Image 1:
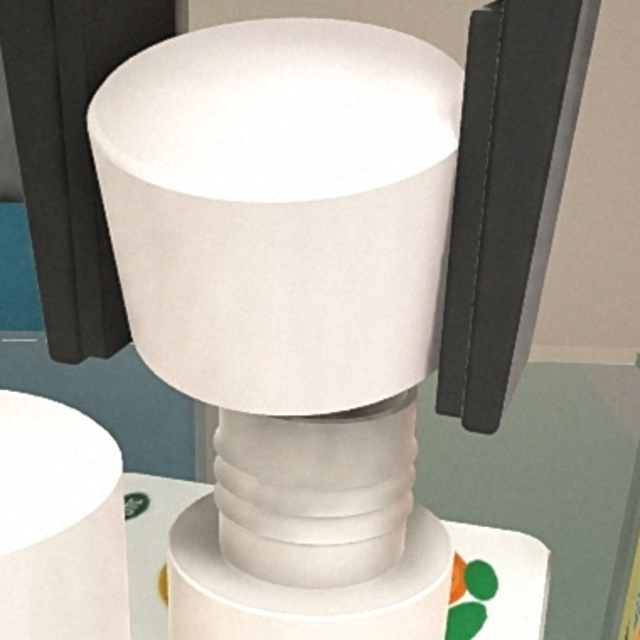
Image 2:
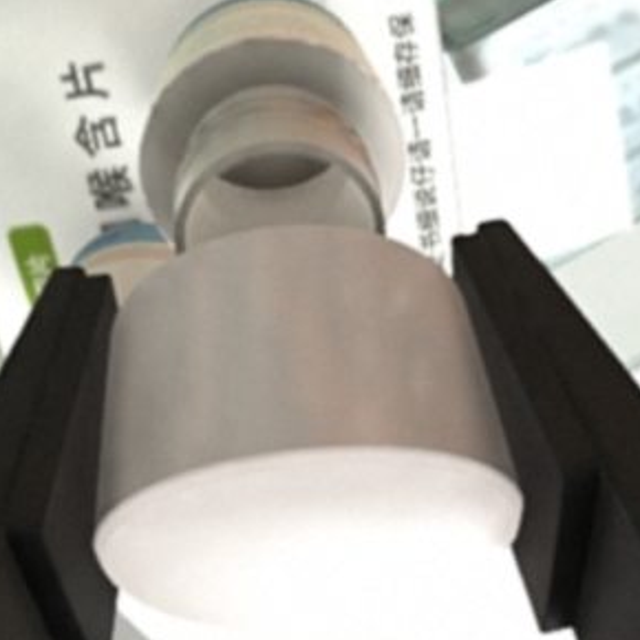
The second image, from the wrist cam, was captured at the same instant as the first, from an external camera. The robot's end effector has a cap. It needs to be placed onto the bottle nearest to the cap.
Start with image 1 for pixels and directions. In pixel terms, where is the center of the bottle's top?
(319, 382)
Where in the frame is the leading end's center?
(301, 308)
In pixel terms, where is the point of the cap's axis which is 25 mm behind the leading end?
(285, 107)
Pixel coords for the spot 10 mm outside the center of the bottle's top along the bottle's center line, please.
(322, 309)
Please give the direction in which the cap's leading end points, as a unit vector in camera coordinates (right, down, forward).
[0.00, 0.71, 0.71]
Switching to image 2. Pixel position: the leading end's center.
(290, 351)
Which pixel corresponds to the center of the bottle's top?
(280, 240)
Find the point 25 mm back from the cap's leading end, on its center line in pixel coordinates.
(311, 549)
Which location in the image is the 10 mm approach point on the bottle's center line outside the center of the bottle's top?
(284, 279)
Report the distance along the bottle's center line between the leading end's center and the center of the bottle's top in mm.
13 mm
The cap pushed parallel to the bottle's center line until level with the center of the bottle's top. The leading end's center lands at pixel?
(285, 296)
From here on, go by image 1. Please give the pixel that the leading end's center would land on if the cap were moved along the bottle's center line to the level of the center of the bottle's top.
(298, 404)
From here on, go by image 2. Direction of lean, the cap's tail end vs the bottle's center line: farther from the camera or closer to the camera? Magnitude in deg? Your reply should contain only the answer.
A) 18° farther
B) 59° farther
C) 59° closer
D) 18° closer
A
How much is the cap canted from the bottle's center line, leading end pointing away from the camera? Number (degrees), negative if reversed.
-18
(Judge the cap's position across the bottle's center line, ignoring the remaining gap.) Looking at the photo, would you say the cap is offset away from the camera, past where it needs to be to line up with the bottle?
Yes
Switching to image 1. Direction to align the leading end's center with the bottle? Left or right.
right
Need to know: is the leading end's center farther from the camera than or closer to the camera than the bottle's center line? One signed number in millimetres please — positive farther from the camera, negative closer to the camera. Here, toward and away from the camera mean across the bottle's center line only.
-8
